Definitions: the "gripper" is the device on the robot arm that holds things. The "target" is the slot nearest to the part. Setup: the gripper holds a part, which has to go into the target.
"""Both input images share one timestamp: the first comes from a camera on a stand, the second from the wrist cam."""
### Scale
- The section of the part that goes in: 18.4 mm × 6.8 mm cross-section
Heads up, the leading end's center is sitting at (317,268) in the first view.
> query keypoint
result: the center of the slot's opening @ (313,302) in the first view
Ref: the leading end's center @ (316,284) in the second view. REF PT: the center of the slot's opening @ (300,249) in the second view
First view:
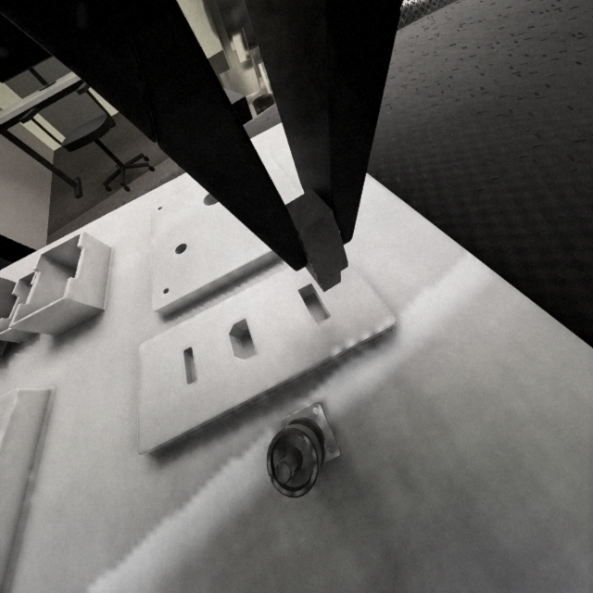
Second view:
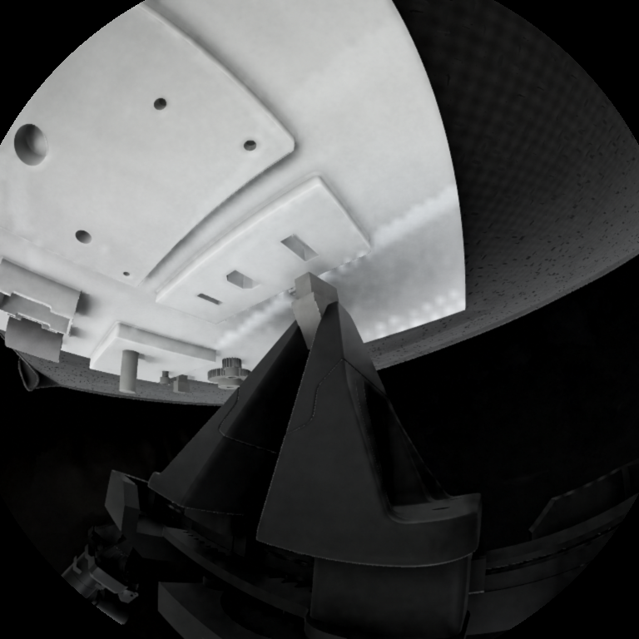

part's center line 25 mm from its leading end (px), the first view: (305,211)
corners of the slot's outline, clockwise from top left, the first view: (297,290), (311,282), (331,316), (315,324)
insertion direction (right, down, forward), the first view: [0.23, 0.43, 0.88]
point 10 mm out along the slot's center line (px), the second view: (302,266)
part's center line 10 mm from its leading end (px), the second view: (320,307)
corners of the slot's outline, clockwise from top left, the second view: (280,241), (294,233), (319,255), (305,262)
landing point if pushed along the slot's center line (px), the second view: (310,242)
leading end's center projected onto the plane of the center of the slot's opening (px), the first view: (323,295)
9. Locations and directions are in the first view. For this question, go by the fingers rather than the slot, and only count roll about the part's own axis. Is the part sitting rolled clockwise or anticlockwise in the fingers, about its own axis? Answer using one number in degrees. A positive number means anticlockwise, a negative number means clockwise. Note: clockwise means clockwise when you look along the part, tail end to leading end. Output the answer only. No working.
2
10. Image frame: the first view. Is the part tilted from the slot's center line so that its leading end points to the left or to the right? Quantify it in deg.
0°
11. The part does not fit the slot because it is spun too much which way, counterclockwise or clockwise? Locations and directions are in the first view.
counterclockwise
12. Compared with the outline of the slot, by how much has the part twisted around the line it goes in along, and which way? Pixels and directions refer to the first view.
Anticlockwise, 5°.
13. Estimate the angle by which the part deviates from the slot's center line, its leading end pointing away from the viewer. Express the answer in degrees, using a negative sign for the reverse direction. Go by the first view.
1
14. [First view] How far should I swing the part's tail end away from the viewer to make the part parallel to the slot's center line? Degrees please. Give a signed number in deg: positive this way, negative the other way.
1
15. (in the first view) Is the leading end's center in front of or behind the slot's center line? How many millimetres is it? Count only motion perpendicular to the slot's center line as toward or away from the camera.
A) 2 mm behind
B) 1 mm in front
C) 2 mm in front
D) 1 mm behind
A
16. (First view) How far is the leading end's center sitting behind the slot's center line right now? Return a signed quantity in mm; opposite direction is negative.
2
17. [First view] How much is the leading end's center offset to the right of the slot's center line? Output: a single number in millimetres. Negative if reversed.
5
